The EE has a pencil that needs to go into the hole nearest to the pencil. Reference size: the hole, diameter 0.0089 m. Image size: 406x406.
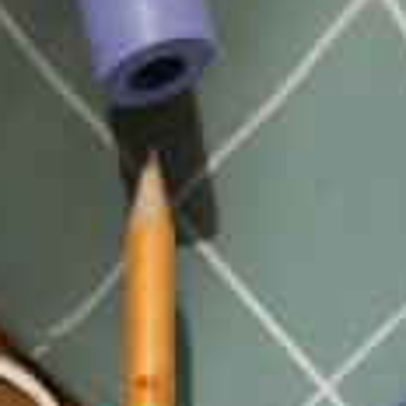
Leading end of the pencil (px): (151, 144)
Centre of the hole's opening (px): (156, 74)
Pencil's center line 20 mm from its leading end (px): (150, 274)
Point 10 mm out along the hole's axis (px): (173, 146)
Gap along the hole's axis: 7.0 mm
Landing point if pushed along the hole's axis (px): (140, 97)
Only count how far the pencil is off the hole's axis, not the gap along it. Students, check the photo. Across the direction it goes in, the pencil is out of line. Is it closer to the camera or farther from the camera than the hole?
Farther
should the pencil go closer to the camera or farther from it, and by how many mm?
closer to the camera, 5.2 mm
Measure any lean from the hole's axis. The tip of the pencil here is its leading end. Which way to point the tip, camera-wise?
Toward the camera.
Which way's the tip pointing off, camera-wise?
Away from the camera.
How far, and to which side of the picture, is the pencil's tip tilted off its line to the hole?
13° to the right
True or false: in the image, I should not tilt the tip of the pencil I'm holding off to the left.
False
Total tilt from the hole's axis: 17°
